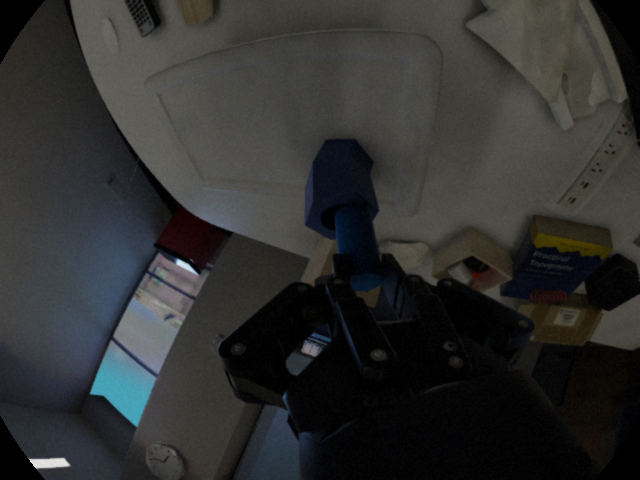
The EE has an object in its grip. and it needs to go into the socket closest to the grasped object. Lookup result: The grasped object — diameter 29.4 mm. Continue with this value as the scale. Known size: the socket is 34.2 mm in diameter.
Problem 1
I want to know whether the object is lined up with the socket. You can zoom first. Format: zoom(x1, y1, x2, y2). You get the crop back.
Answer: zoom(280, 150, 420, 290)
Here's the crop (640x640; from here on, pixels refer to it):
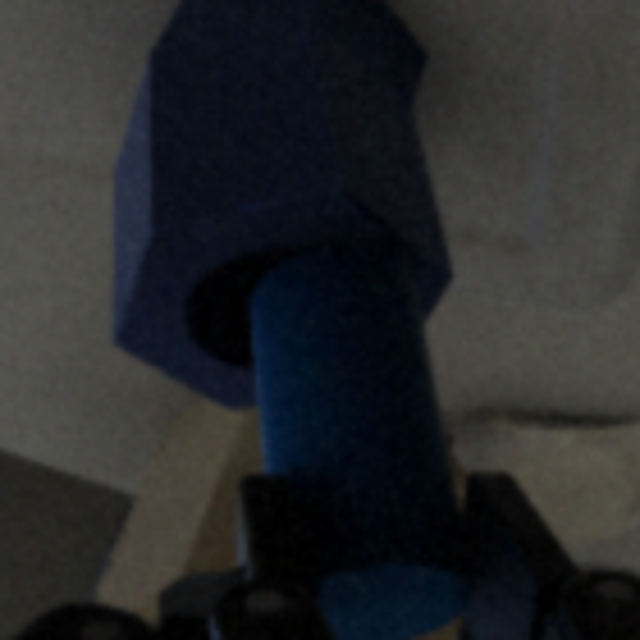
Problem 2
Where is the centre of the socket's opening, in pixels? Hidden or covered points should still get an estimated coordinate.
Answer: (280, 313)
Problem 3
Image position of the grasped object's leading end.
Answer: (333, 300)
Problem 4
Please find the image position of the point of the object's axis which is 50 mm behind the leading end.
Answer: (369, 556)
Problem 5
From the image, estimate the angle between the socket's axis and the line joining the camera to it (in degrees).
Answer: 50°
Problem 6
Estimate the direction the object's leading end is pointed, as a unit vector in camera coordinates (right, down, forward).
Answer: [-0.04, -0.82, 0.56]
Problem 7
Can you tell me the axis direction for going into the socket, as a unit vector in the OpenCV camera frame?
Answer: [-0.03, -0.82, 0.58]
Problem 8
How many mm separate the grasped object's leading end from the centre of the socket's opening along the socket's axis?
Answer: 2 mm
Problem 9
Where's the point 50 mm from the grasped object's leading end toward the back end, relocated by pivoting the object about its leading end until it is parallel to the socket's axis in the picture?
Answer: (366, 554)
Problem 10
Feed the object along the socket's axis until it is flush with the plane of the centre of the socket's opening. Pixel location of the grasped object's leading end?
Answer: (332, 292)
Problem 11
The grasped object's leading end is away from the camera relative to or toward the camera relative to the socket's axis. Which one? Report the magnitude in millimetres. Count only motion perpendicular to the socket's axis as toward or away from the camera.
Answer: Toward, 4 mm
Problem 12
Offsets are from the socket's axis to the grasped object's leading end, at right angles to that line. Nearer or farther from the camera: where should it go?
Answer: farther
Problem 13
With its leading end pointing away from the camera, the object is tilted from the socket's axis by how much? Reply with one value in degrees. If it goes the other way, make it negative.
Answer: -1
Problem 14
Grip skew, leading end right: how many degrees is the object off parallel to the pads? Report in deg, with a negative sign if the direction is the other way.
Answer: -1
